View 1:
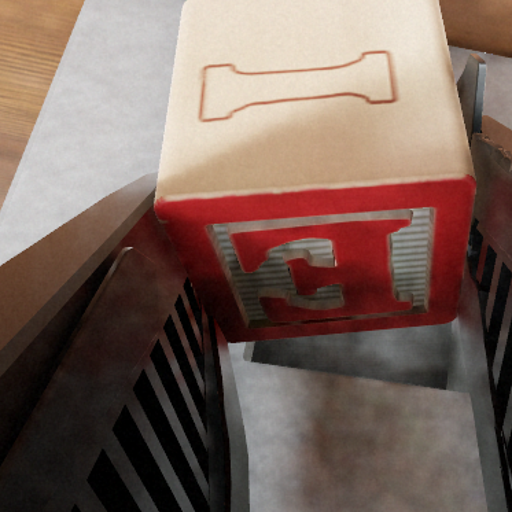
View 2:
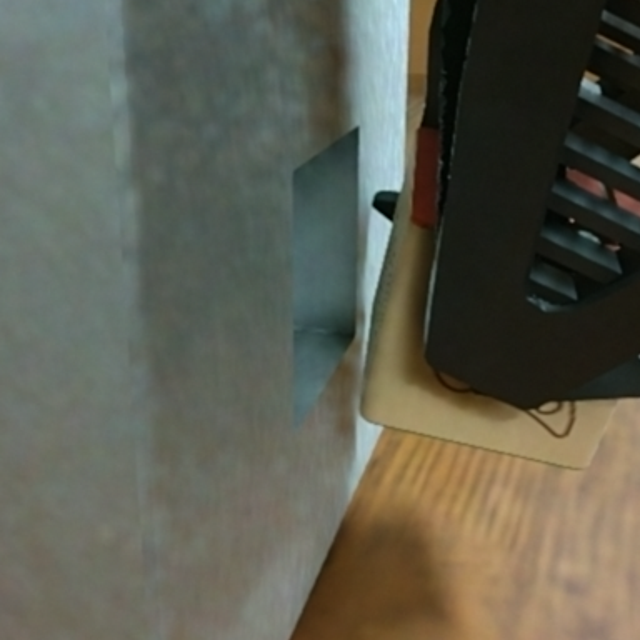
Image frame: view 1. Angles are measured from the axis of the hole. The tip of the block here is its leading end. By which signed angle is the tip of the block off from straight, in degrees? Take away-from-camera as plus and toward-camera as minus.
-10°

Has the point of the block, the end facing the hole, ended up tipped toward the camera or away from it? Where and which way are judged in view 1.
Toward the camera

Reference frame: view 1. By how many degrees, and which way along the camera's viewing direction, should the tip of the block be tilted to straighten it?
10° away from the camera

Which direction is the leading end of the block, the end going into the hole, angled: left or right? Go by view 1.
right

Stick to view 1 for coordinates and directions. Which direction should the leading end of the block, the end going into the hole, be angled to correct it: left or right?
left

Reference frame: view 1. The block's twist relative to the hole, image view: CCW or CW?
CCW

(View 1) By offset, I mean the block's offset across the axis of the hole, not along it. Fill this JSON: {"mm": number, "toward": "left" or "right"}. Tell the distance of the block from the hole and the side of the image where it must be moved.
{"mm": 7, "toward": "right"}
